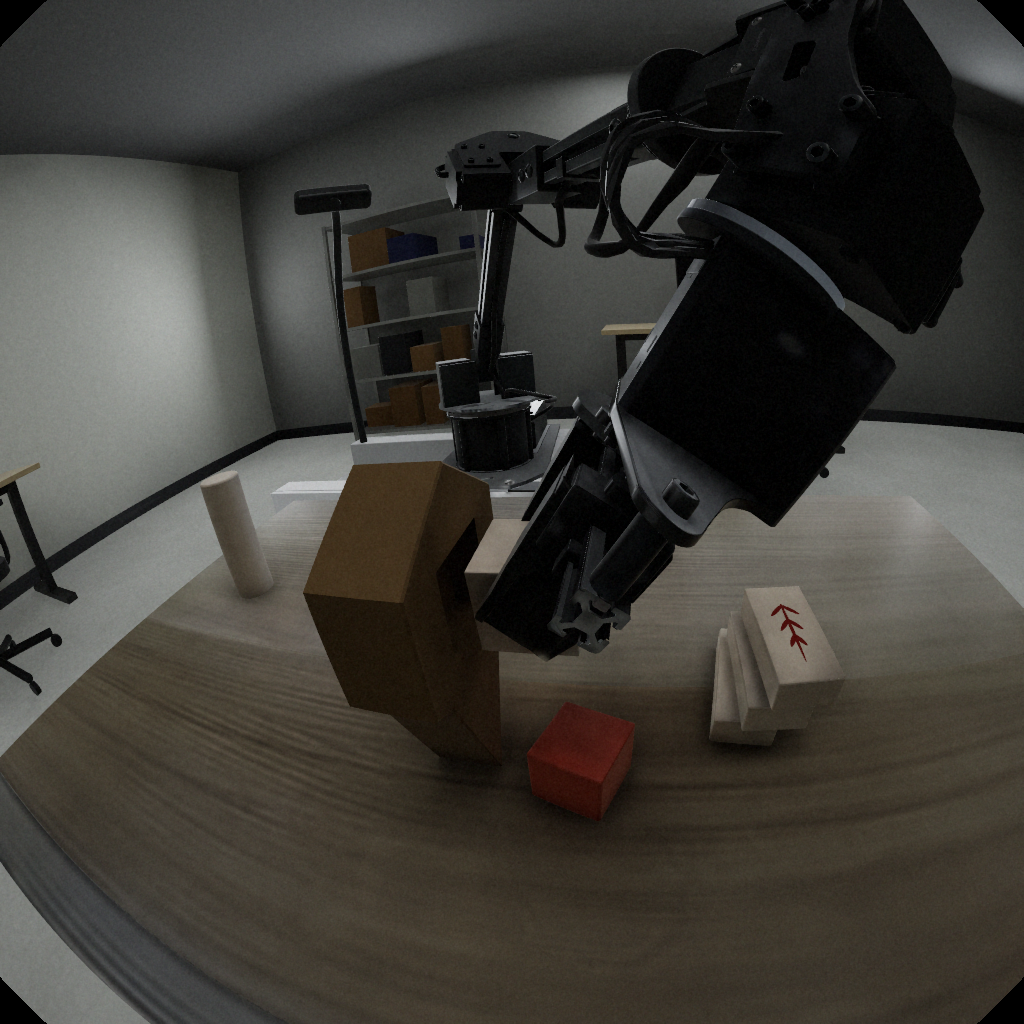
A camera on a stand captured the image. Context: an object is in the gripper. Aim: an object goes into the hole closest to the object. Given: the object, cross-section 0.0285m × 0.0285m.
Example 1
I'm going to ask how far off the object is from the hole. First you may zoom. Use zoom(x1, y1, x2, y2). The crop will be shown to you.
zoom(350, 450, 600, 700)
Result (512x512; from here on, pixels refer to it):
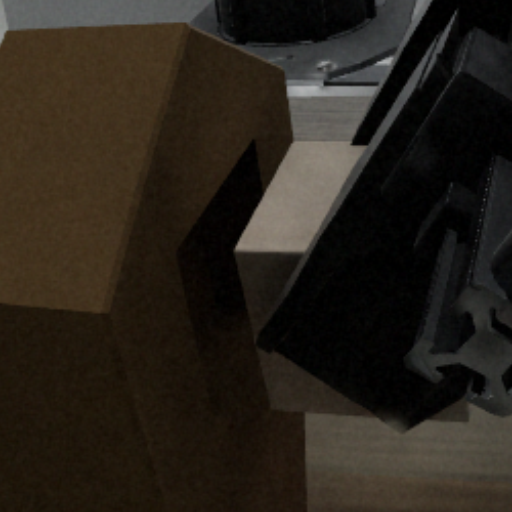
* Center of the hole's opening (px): (236, 286)
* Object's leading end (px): (281, 273)
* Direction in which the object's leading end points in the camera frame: [-0.96, 0.01, 0.27]
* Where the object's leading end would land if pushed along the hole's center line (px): (250, 271)
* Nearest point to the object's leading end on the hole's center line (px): (268, 288)

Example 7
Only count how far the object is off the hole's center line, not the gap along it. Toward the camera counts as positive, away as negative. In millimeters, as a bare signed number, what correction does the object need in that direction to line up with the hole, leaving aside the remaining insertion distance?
5.4

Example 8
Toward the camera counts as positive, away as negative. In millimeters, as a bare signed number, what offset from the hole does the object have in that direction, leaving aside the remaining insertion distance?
-5.4

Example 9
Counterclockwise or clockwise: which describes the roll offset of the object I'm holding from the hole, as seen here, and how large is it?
Counterclockwise, 3.1°.

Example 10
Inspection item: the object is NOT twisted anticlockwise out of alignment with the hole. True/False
False

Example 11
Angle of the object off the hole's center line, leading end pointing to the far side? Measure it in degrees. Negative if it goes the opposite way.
0.9
